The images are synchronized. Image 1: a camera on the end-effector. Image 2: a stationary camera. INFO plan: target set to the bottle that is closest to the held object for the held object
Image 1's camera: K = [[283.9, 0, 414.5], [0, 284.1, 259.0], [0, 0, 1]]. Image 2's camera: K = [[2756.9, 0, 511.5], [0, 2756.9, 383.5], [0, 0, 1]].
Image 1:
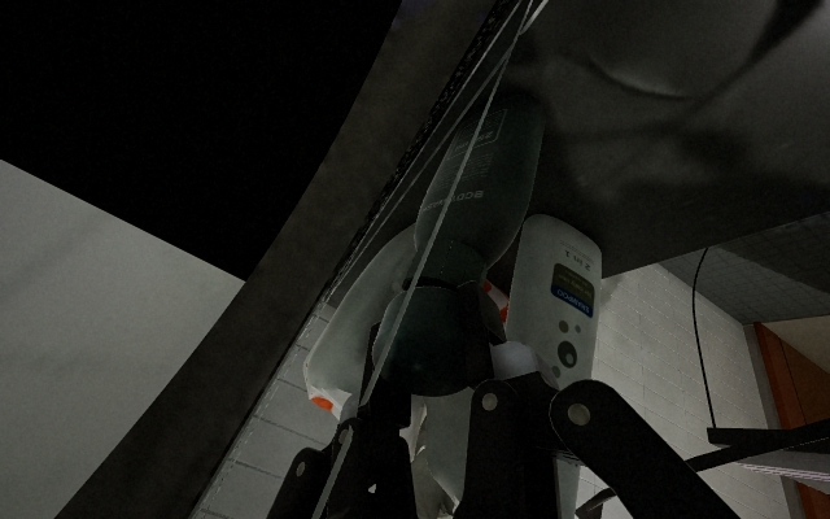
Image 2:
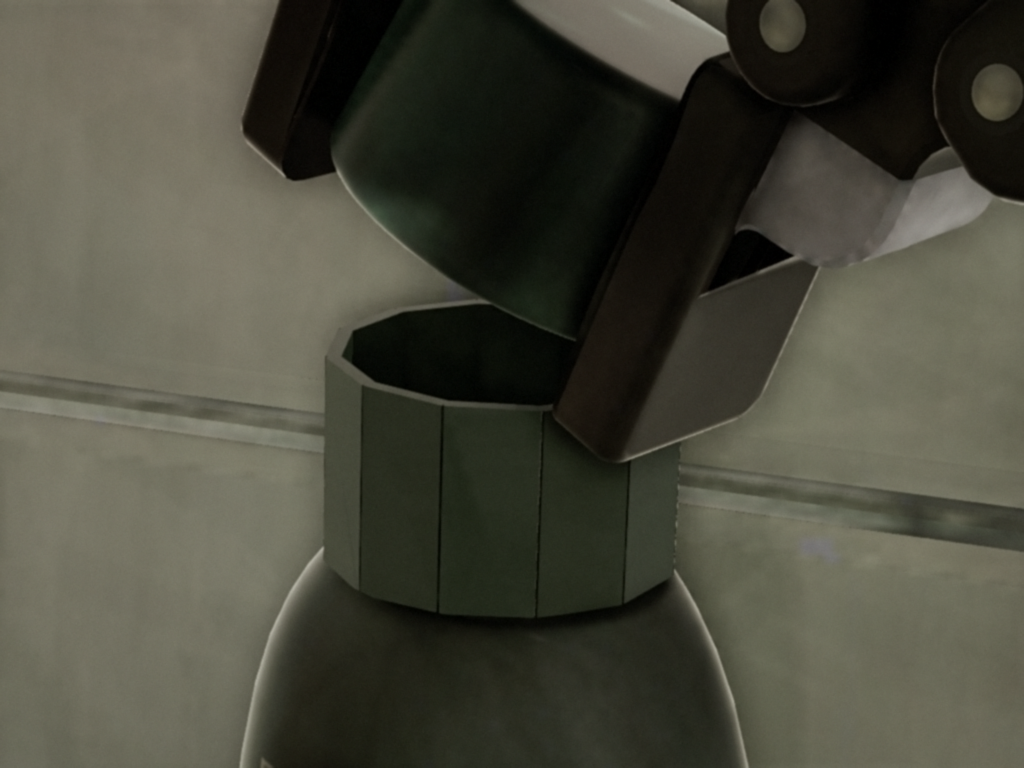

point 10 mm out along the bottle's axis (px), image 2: (509,244)
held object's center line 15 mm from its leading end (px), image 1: (425,348)
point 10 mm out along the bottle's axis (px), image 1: (430,320)
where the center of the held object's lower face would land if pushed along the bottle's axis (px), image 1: (437,298)
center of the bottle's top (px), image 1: (438,298)
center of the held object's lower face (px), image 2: (506,246)

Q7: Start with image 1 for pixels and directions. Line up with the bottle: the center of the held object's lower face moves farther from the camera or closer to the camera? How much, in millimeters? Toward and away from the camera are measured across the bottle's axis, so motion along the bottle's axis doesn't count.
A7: 0 mm

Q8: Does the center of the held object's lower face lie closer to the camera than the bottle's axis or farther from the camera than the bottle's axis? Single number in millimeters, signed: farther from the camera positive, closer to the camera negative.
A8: 0
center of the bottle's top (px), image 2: (507,350)
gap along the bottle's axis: 10 mm
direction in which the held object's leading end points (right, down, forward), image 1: [0.17, -0.52, 0.84]
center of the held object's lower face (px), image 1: (430,319)

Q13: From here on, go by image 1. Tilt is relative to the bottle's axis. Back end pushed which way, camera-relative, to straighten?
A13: Away from the camera.

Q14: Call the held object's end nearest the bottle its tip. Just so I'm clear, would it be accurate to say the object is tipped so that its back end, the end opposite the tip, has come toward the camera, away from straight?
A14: Yes

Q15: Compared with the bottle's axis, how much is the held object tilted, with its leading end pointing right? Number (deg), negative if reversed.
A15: -7

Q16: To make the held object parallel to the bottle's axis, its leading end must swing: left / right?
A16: right
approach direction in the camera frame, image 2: [-0.02, 0.95, 0.31]
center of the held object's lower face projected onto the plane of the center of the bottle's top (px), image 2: (503,350)
